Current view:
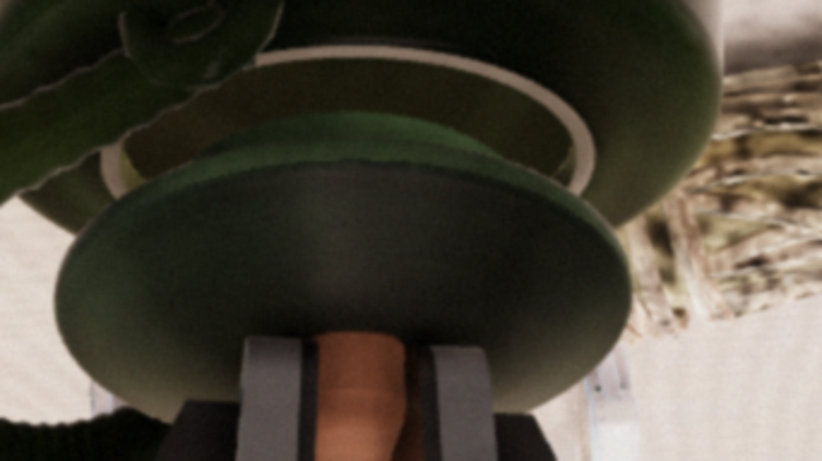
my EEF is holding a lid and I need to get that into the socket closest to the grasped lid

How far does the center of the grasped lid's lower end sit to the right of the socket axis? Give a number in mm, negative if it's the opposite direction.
-0.5
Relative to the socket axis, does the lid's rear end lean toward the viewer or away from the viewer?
Toward
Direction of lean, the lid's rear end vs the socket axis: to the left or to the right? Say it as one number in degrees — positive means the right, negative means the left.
0
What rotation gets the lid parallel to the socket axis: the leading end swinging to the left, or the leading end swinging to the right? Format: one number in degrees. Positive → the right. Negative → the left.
0
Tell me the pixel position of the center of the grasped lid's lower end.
(346,224)
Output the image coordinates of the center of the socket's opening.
(350,177)
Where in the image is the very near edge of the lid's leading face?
(345,109)
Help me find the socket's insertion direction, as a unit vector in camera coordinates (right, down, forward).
[-0.03, -0.83, 0.55]
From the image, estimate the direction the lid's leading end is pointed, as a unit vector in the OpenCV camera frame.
[-0.05, -0.74, 0.67]
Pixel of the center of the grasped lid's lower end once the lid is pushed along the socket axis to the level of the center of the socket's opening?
(346,180)
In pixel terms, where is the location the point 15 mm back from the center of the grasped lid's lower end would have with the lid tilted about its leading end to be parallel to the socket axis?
(347,354)
